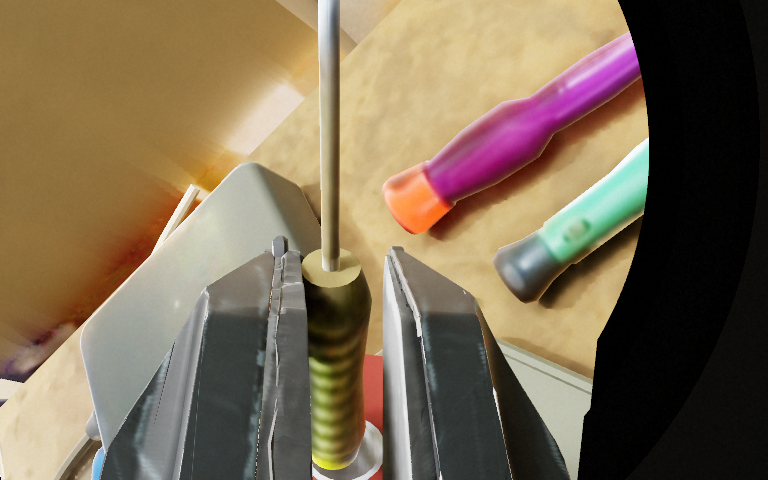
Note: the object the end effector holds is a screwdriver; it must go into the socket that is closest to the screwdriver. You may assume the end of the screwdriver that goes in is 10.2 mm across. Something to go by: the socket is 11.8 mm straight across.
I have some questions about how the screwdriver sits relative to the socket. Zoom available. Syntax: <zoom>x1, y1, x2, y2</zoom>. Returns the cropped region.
<zoom>230, 220, 490, 480</zoom>
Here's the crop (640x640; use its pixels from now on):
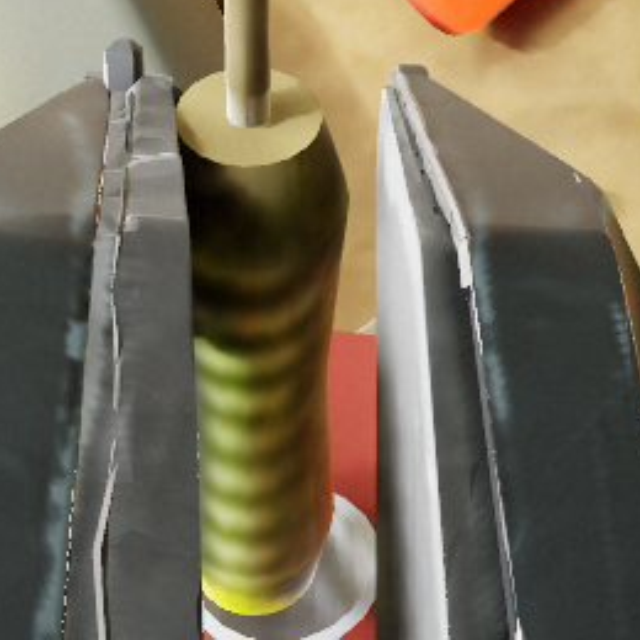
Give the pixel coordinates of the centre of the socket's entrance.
(280, 564)
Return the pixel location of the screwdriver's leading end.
(255, 563)
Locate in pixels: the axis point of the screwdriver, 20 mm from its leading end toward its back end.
(252, 365)
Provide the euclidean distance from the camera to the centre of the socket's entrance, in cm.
14.1 cm
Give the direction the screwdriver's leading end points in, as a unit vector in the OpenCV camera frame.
[-0.03, 0.76, 0.65]
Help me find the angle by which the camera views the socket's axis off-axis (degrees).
36
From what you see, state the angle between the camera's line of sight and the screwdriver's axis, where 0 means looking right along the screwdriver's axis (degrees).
36
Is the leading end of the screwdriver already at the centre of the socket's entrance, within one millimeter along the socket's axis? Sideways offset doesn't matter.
Yes
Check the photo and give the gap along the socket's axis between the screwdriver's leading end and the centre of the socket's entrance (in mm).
0.5
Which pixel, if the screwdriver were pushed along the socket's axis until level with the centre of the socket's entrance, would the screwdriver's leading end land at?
(255, 567)
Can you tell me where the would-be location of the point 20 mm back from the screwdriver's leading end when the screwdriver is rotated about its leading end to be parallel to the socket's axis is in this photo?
(242, 365)
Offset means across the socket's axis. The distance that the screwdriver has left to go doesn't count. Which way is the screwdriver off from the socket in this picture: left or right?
left
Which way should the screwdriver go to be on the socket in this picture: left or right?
right
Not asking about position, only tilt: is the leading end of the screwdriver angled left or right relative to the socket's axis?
Left
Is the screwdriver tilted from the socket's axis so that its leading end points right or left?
Left
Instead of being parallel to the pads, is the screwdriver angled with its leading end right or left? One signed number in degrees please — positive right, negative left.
5
